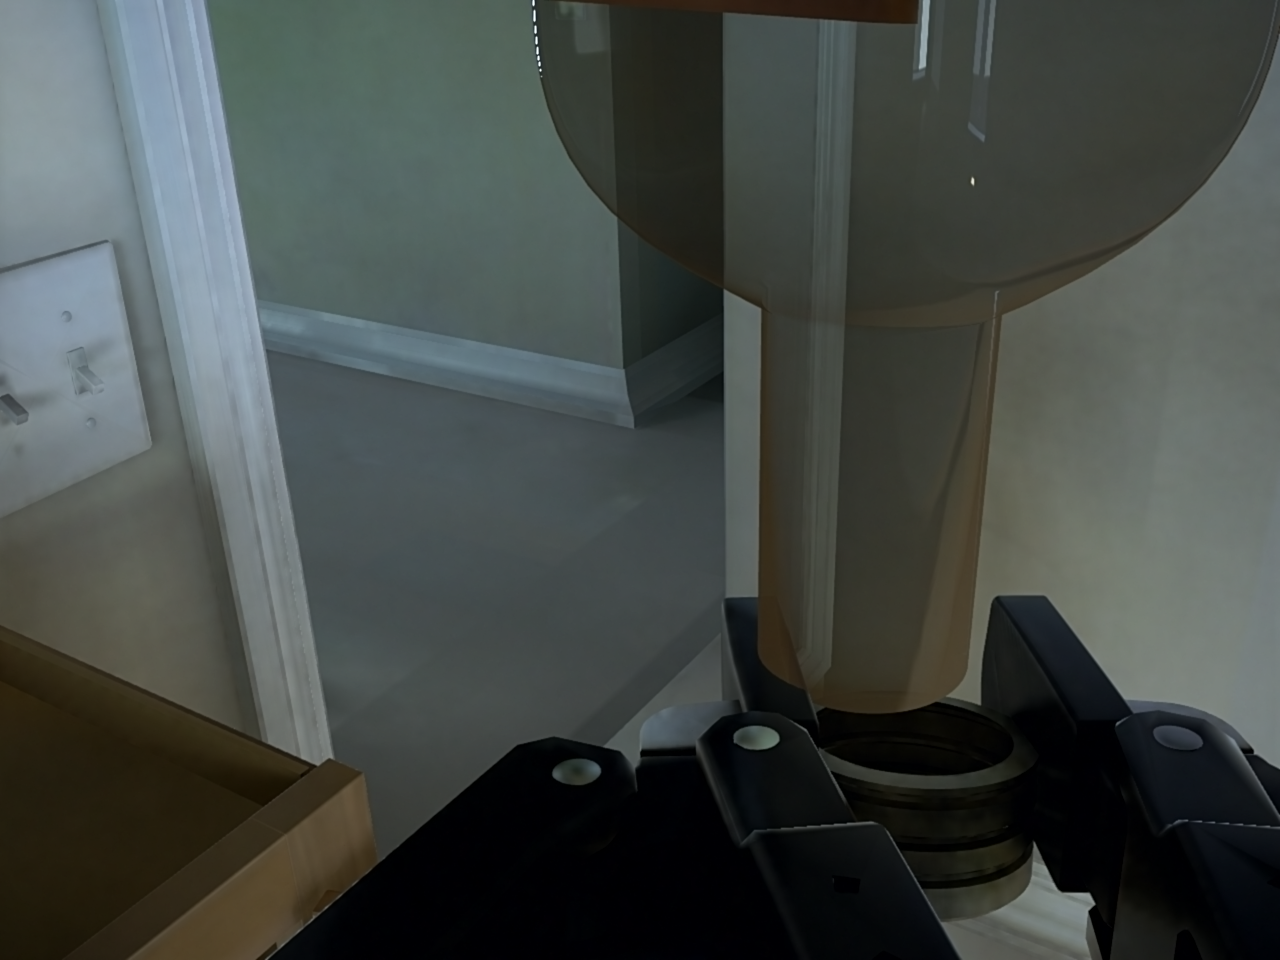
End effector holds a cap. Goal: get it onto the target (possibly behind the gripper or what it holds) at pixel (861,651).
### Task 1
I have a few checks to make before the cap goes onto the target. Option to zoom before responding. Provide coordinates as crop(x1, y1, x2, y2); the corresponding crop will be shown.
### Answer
crop(630, 340, 1250, 960)
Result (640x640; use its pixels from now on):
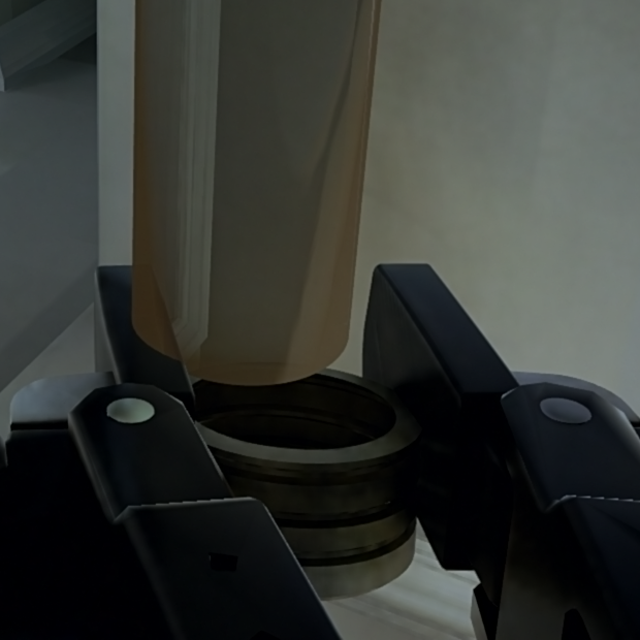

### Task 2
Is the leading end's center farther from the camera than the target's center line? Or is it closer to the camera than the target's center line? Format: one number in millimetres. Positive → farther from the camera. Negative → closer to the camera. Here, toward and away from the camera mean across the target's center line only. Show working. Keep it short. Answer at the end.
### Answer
Leading end at (287, 406), target at (238, 321)
Gap along the axis ≈ 10.9 mm
Pushed straight on, it lands at (293, 328)
Its miss has a component of 2.1 px closer to the camera
Scale that way ≈ 4.74 px/mm
Offset = 2.1 / 4.74 = 0.4 mm
Answer: -0.4

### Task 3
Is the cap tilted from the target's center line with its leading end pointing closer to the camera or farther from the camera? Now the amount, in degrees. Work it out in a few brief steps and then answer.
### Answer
Leading end at (287, 406)
10 mm back along its center line: (283, 484)
If it were straight, that would be at (282, 472)
The difference has a component of 13.7 px closer to the camera
At about 5.4 px/mm, that's 13.7 / 5.4 = 2.5 mm
Its rear end leans asin(2.5 / 10) = 14° that way, so its leading end points farther from the camera
Answer: Farther, 14 degrees
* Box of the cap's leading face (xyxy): [157, 360, 423, 461]
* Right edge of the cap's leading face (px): (423, 417)
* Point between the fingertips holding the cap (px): (257, 333)
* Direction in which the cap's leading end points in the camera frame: [0.00, -0.98, -0.19]
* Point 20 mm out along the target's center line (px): (231, 458)
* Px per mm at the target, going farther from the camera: 4.7
